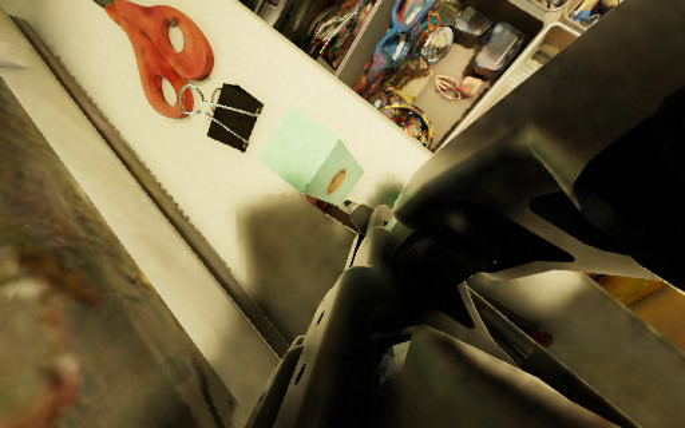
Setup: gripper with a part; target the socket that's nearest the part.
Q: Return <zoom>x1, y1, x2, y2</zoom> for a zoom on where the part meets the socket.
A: <zoom>280, 110, 420, 250</zoom>
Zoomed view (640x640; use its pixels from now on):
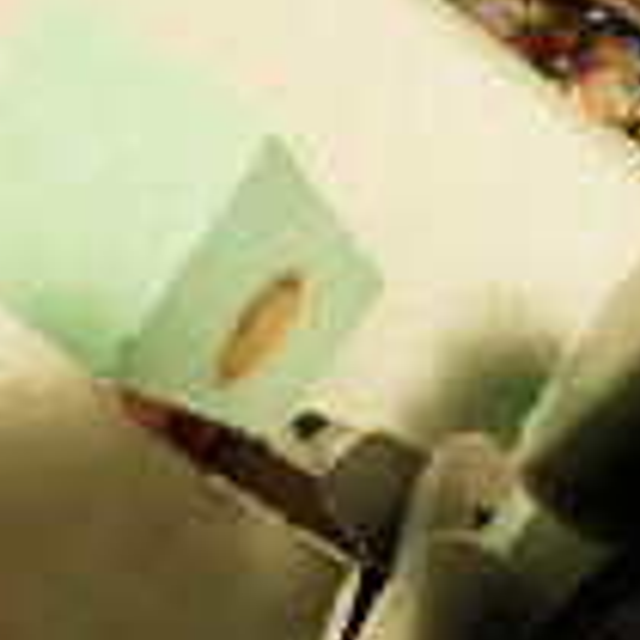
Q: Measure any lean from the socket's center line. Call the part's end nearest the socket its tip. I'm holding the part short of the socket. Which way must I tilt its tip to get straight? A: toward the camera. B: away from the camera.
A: A
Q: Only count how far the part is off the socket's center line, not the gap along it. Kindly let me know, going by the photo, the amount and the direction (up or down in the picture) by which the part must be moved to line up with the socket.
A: Up, 5.4 mm
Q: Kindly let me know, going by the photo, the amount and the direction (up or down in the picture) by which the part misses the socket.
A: Down, 5.4 mm
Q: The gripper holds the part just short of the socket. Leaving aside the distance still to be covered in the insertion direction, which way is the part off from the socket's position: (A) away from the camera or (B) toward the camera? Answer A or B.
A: B
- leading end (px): x=299, y=418
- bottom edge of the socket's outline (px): x=225, y=378
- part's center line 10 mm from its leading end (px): x=368, y=477
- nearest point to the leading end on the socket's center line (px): x=339, y=383
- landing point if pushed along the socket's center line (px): x=219, y=360
